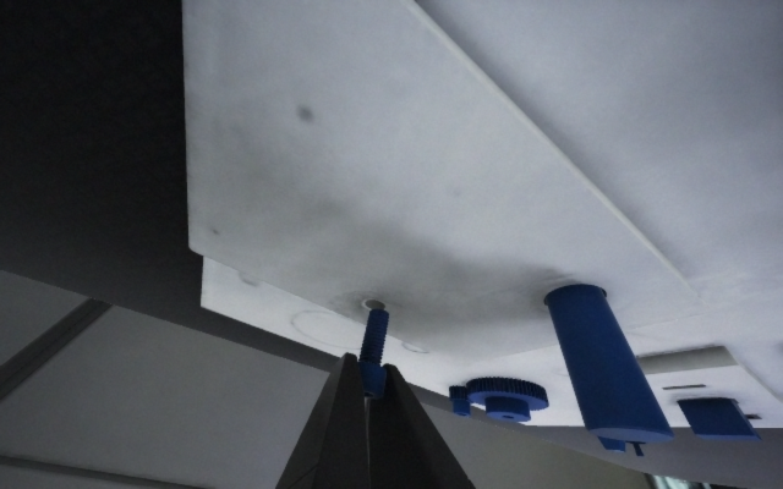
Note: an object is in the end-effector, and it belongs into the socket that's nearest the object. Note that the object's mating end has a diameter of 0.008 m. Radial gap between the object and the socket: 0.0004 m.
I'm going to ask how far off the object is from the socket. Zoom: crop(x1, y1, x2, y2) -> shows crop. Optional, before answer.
crop(280, 250, 450, 420)
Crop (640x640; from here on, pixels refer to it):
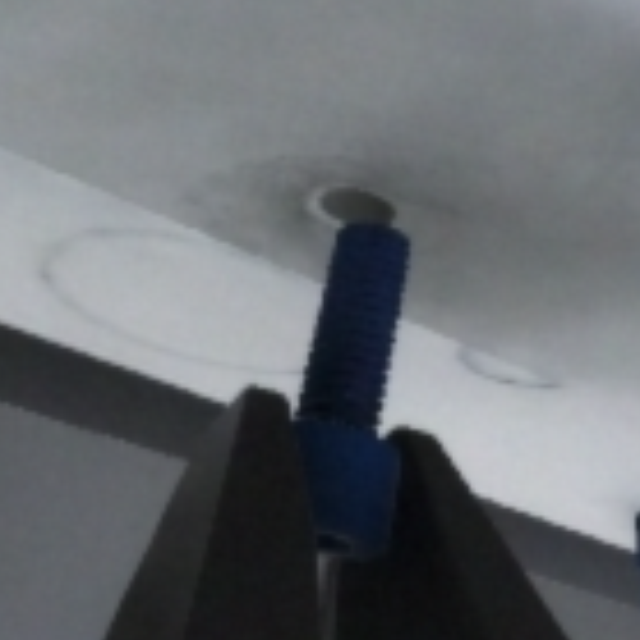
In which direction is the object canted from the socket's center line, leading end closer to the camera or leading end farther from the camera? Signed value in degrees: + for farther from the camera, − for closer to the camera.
-0.1
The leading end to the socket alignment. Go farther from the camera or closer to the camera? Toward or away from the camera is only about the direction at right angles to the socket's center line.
farther
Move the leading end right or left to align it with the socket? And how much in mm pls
left, 2.6 mm
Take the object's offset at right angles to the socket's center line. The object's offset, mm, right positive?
2.6 mm
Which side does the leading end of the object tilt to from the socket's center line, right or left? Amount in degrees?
left, 0.3 deg
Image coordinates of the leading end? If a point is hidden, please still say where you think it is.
(374, 240)
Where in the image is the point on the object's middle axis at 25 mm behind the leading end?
(320, 503)
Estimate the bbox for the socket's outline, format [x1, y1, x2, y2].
[320, 189, 393, 228]
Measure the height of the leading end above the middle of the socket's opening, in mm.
7.1 mm
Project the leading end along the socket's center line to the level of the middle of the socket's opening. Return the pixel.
(386, 182)
